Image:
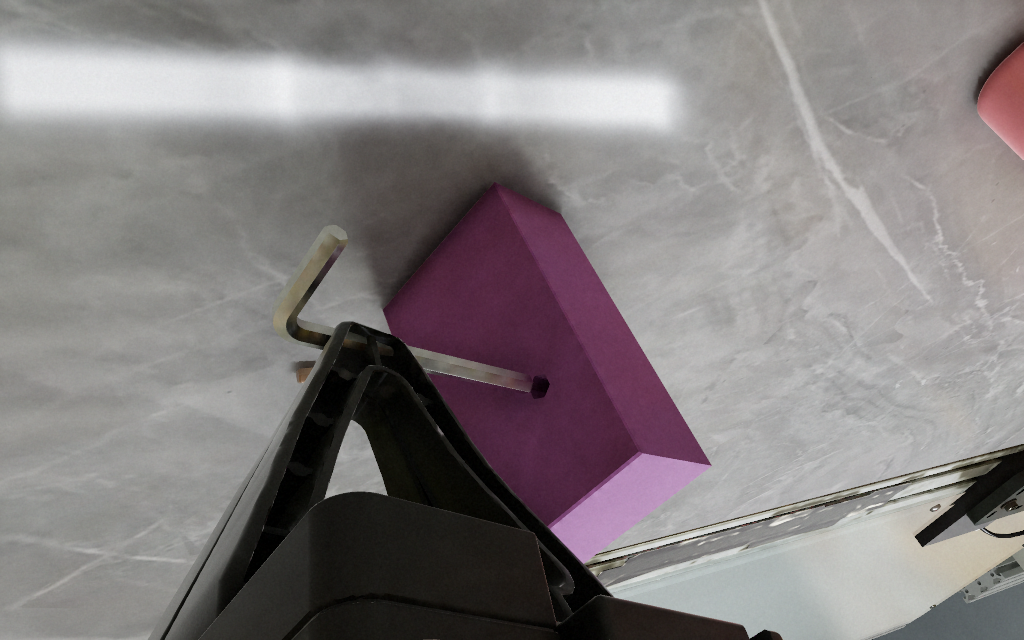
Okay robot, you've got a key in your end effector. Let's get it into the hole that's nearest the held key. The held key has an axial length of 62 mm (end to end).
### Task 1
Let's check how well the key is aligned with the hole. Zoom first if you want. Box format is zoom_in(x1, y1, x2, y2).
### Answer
zoom_in(430, 300, 610, 480)
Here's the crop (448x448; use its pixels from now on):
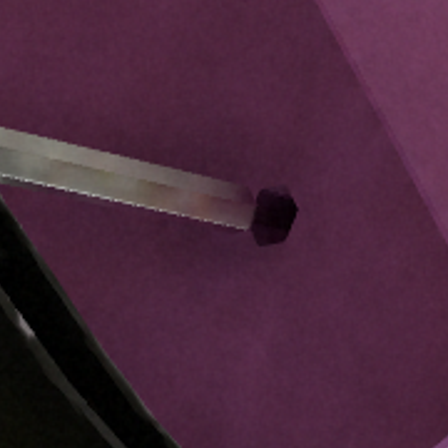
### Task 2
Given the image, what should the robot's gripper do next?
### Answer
Tilt the key's tail end 5.2° toward the viewer, pivoting on its leading end. Then slide it straight in.
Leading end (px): (243, 211)
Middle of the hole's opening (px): (272, 215)
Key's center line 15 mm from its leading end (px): (113, 179)
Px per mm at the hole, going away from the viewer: 8.2
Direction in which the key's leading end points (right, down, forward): [0.74, 0.23, 0.63]
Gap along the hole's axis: 4 mm
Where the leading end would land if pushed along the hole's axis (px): (270, 217)
